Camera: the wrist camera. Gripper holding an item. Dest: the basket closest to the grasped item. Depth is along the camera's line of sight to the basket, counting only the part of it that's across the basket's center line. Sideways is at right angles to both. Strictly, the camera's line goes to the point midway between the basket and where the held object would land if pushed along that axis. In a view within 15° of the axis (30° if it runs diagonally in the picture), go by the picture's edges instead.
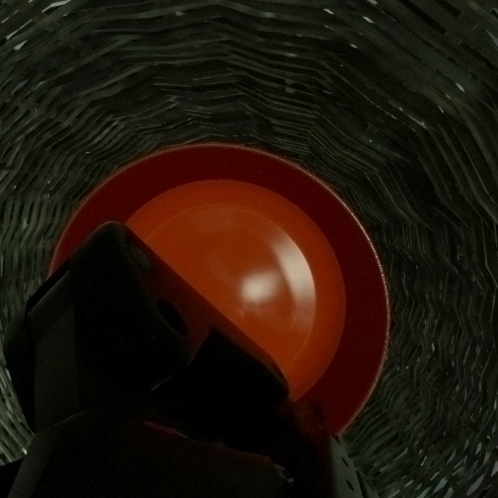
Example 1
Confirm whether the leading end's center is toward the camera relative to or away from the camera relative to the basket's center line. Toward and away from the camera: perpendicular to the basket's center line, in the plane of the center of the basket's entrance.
Toward

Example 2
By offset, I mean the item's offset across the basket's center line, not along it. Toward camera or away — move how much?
21.1 mm away from the camera.

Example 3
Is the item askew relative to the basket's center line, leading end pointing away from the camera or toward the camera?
Away

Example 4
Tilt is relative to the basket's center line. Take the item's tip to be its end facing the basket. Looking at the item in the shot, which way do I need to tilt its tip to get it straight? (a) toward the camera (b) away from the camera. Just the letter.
a
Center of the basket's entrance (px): (213, 323)
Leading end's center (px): (220, 304)
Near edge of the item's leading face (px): (261, 204)
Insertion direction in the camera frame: [-0.05, -0.29, 0.95]
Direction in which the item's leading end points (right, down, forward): [-0.07, -0.21, 0.98]
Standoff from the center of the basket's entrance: 25.9 mm
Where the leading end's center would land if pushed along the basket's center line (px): (227, 287)
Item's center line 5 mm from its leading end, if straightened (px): (219, 307)
